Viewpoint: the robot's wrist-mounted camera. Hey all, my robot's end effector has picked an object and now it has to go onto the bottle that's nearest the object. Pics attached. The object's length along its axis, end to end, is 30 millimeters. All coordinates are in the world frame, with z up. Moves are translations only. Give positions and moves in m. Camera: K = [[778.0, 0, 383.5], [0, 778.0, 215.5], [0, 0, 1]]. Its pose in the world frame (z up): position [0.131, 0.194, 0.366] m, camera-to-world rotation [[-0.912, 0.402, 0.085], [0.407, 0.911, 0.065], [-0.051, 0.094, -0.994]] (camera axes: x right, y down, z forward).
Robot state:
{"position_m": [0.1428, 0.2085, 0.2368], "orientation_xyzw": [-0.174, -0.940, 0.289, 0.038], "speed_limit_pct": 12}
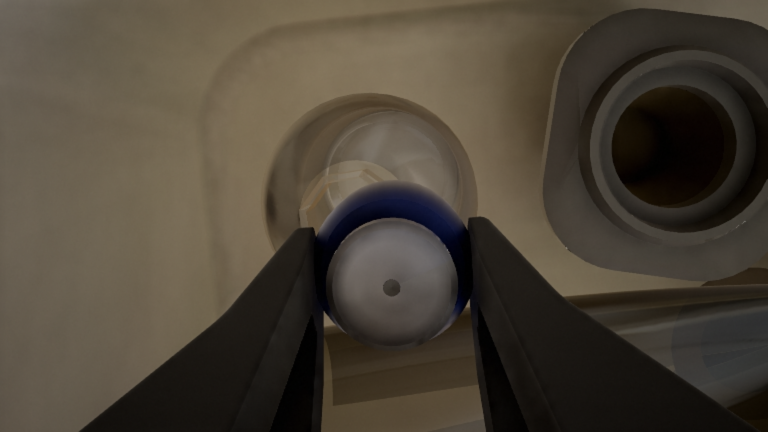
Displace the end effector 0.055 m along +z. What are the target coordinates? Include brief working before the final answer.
Now at [0.1428, 0.2085, 0.2368]
Move by [0.0000, 0.0000, 0.0550]
x: 0.1428 + 0.0000 = 0.1428
y: 0.2085 + 0.0000 = 0.2085
z: 0.2368 + 0.0550 = 0.2918
=> [0.1428, 0.2085, 0.2918]

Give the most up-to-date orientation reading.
[-0.174, -0.940, 0.289, 0.038]
